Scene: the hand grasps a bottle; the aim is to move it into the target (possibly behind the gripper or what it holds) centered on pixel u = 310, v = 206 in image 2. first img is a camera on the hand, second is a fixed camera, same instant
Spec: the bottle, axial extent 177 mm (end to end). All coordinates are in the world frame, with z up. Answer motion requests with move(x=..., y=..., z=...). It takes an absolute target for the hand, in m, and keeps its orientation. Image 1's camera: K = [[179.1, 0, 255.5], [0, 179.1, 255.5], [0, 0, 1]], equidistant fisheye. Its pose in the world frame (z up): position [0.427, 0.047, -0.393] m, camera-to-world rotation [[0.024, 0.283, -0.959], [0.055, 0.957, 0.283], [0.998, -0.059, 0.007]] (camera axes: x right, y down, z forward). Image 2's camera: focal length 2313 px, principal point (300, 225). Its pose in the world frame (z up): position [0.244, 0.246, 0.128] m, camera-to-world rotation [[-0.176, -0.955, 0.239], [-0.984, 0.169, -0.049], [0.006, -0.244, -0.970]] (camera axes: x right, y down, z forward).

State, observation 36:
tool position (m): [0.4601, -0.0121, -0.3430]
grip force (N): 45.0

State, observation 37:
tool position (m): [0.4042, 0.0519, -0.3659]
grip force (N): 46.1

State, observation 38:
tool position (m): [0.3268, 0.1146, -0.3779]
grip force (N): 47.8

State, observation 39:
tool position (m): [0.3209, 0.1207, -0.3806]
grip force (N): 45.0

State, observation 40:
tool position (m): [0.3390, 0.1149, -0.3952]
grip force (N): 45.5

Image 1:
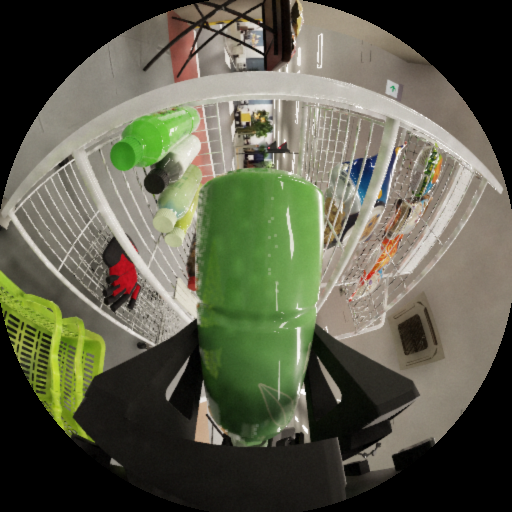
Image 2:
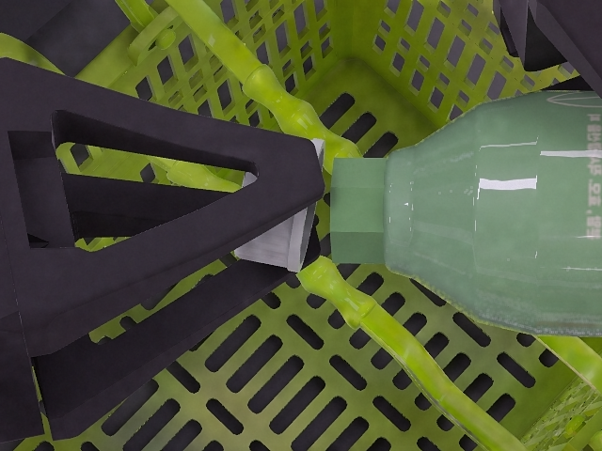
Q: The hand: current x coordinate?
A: 0.3390 m
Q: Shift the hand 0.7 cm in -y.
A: move(x=0.3390, y=0.1079, z=-0.3952)
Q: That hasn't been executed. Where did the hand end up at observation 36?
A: [0.4601, -0.0121, -0.3430]
